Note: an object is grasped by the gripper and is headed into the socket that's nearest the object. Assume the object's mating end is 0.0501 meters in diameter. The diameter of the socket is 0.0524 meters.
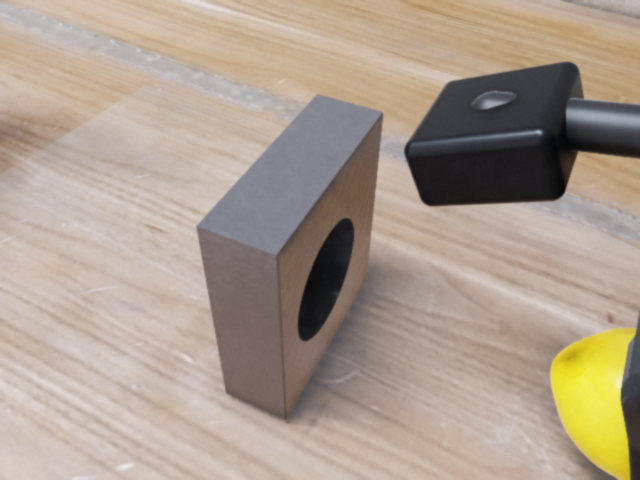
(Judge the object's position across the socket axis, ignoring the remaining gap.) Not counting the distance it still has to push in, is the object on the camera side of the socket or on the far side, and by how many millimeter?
On the far side, 13.9 mm.
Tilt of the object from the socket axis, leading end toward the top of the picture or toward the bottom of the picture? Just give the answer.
Up
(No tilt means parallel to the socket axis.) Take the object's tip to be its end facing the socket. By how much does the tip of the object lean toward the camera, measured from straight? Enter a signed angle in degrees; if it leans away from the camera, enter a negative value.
8°
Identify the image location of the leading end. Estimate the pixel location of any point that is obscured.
[553, 360]
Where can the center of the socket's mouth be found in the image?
[327, 279]
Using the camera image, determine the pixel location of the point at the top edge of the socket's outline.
[350, 218]
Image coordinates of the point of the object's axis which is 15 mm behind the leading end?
[591, 379]
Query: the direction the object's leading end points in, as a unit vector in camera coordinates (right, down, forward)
[-0.88, -0.45, 0.17]
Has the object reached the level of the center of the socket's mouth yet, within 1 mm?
No
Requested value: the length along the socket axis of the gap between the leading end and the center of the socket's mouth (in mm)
90.3 mm
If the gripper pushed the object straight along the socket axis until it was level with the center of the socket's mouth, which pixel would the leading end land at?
[336, 280]
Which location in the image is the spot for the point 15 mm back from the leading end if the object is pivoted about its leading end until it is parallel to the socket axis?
[594, 375]
